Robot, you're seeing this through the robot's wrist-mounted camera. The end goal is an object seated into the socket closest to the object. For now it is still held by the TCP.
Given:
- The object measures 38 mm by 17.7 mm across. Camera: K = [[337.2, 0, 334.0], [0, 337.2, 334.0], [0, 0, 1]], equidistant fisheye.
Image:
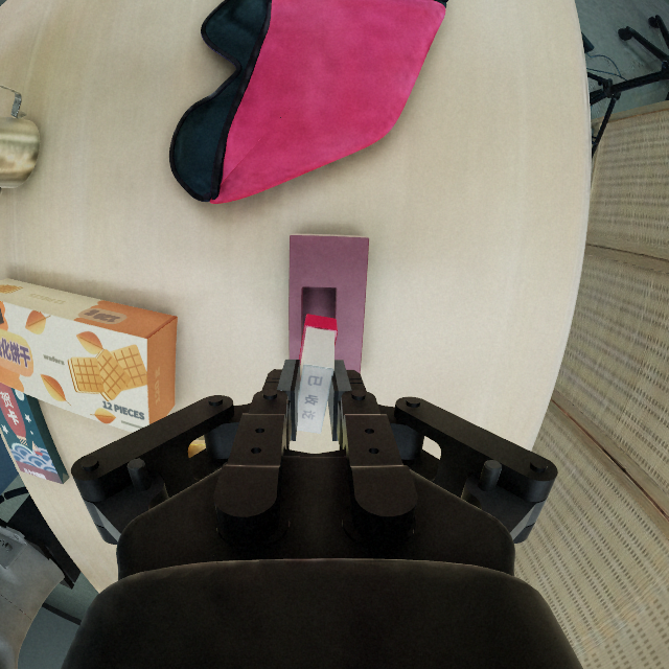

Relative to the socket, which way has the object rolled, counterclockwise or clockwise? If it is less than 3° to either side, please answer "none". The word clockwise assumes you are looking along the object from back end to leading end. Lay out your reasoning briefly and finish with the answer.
Across its leading end, its midline runs from [301, 343] to [330, 348]
Matched to the socket, that would run from [301, 345] to [331, 346]
So it's rolled about 8° clockwise
Final answer: clockwise

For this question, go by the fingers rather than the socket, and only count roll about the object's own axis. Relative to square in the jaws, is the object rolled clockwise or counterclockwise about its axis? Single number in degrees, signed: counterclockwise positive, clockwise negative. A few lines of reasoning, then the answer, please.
Across its leading end, its midline runs from [301, 343] to [330, 348]
Square in the fingers, that would run from [301, 346] to [331, 346]
So it's rolled about 9° clockwise
Final answer: -9

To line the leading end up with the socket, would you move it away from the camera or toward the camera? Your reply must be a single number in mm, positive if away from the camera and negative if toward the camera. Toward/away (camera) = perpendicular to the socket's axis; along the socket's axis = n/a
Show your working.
Leading end at [316, 346], socket at [318, 318]
Gap along the axis ≈ 33.3 mm
Pushed straight in, it lands at [317, 328]
Its miss has a component of 10.0 px away from the camera
Scale that way ≈ 1.39 px/mm
Offset = 10.0 / 1.39 = 7.2 mm
Final answer: -7.2

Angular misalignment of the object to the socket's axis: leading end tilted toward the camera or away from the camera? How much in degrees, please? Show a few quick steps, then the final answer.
Leading end at [316, 346]
50 mm back along its center line: [313, 384]
If it were straight, that would be at [314, 385]
The difference has a component of 0.9 px toward the camera
At about 1.92 px/mm, that's 0.9 / 1.92 = 0.5 mm
Its back end leans asin(0.5 / 50) = 1° that way, so its leading end points away from the camera
Final answer: 1° away

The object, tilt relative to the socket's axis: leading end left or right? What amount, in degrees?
0°

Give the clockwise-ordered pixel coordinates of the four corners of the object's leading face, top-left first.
[306, 313], [336, 318], [325, 377], [296, 372]

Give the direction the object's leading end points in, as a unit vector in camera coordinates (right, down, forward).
[-0.03, -0.32, 0.95]

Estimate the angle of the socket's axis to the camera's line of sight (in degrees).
17

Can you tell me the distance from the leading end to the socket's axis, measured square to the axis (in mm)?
7.2
